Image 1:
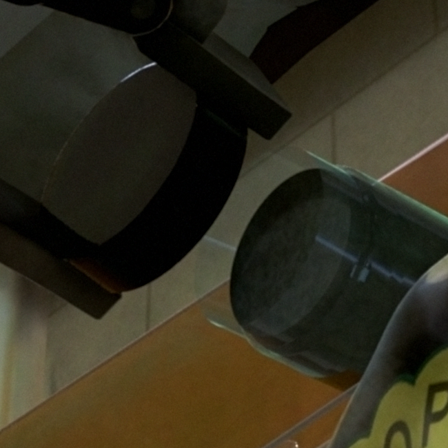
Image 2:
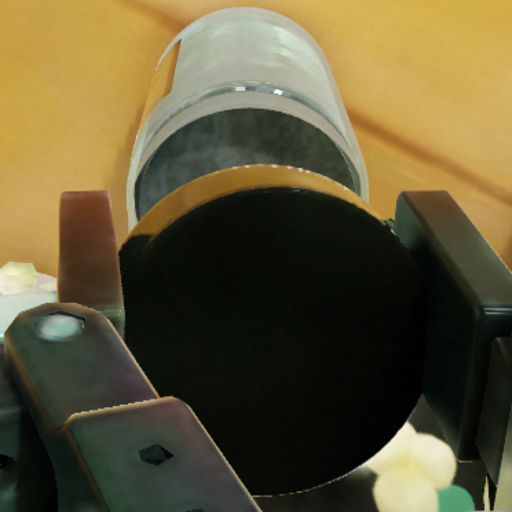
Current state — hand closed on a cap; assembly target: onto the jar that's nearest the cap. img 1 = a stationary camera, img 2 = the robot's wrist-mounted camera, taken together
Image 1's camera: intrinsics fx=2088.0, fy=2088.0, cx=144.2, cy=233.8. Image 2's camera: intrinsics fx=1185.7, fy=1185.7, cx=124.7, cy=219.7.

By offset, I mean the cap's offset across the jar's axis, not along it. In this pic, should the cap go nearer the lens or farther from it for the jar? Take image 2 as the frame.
Nearer

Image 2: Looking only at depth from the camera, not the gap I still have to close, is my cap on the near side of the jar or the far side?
It's on the far side.

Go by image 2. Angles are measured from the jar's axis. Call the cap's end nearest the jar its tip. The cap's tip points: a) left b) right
a

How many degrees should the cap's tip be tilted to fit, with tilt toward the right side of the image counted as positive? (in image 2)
8°

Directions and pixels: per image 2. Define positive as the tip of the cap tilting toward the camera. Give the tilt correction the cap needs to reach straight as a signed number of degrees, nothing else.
3

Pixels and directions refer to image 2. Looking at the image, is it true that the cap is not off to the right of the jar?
No

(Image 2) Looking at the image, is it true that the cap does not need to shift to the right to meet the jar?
Yes
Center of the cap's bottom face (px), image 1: (164, 192)
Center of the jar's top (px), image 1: (288, 251)
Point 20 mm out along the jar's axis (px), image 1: (212, 213)
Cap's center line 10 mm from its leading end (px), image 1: (127, 165)
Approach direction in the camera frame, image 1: [0.78, 0.37, 0.50]
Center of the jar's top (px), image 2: (247, 208)
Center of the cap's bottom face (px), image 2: (256, 314)
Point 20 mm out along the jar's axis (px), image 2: (248, 250)
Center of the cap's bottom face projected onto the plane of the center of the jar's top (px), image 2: (252, 232)
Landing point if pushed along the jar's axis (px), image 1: (298, 258)
